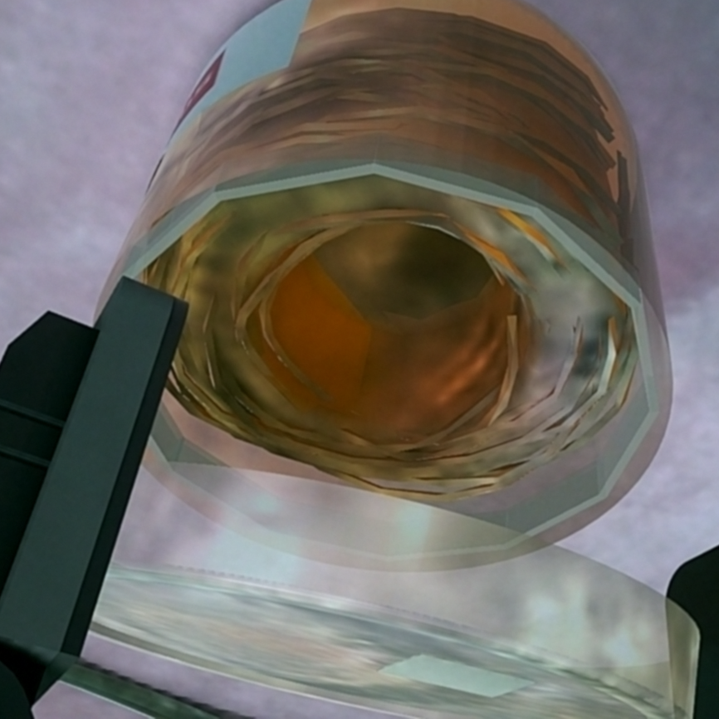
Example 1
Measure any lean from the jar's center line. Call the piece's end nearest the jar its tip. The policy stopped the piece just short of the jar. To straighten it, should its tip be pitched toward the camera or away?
Its tip should be pitched away from the camera.
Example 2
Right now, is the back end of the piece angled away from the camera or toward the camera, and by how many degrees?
Away from the camera, 23 degrees
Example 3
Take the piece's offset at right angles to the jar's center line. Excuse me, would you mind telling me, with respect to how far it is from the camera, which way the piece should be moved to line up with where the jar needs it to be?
Nearer the camera
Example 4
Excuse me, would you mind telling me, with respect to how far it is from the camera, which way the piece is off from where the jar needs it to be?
Too far from the camera
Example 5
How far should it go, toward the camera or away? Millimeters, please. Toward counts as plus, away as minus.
+7 mm
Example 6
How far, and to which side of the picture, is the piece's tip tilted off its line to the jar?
5° to the right
